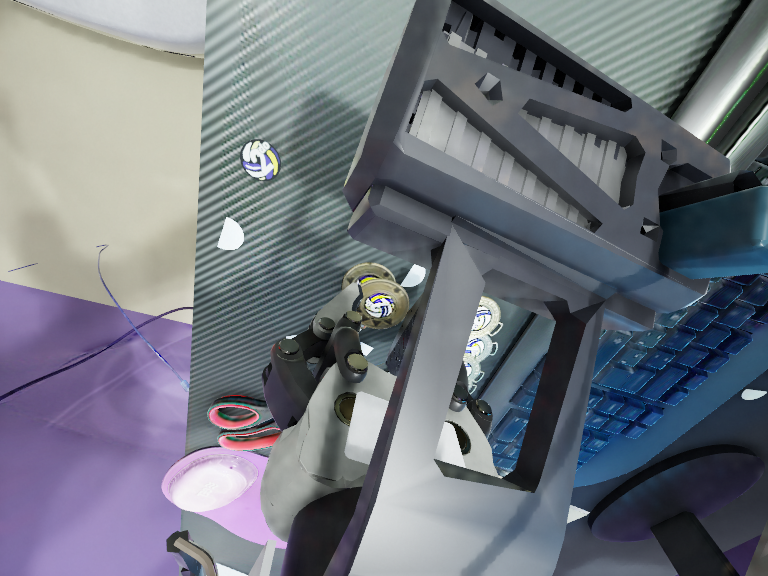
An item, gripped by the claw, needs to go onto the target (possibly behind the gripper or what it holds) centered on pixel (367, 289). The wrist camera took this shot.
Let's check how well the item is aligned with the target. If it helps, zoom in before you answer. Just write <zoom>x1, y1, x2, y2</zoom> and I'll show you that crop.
<zoom>330, 220, 460, 350</zoom>
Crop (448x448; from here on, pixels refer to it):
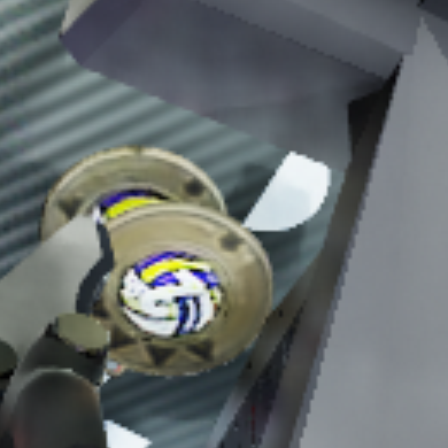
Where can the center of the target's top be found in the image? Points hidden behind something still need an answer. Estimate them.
(128, 239)
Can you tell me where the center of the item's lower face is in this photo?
(164, 295)
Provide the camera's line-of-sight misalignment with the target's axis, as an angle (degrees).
32°
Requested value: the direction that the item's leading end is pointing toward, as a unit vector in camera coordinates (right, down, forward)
[-0.02, -0.53, 0.85]
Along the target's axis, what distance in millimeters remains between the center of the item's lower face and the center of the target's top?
19 mm
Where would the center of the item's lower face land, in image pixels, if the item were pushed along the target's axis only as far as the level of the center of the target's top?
(163, 239)
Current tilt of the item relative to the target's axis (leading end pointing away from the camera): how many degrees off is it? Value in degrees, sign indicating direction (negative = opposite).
0
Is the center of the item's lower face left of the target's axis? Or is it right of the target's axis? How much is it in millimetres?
right, 7 mm
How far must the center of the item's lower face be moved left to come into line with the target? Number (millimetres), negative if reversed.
7
